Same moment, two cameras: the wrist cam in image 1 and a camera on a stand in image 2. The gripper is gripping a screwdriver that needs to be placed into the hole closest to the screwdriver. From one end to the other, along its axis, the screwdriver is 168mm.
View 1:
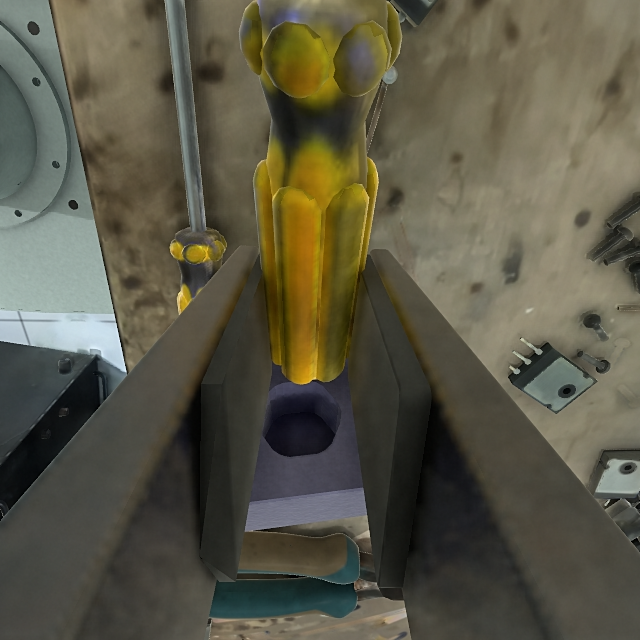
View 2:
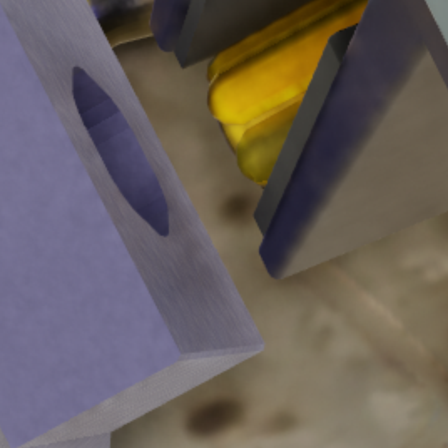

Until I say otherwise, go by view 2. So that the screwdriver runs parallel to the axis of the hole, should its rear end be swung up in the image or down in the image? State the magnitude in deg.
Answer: 0°
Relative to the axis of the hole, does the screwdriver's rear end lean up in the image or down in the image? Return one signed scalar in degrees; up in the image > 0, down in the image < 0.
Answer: 0
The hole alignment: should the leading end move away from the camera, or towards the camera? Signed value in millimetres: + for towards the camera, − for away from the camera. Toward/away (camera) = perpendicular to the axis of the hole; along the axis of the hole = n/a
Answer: 9.5
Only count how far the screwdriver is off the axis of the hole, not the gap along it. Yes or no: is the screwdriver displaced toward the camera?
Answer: No
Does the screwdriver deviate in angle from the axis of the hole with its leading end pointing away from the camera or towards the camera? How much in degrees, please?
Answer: 0°
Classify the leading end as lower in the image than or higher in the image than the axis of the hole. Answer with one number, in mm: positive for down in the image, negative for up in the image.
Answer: 5.0
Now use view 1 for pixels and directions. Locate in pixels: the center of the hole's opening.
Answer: (299, 416)
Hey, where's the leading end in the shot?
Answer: (310, 357)
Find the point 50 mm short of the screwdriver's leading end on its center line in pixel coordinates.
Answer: (316, 158)
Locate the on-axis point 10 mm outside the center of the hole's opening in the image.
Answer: (298, 394)
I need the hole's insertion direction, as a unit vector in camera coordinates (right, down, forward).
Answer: [-0.03, 0.64, 0.77]
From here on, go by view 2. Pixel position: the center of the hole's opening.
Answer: (120, 151)
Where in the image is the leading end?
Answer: (234, 143)
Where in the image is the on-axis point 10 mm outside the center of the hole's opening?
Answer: (205, 104)
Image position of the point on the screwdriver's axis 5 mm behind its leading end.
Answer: (276, 120)
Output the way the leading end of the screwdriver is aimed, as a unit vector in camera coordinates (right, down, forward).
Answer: [-0.84, 0.46, 0.29]
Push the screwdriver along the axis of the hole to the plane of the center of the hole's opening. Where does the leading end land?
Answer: (161, 184)
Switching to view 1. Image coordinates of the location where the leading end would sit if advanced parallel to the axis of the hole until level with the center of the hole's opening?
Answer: (309, 377)
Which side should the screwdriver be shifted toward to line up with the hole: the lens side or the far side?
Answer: the lens side
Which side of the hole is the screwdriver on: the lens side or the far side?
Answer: the far side
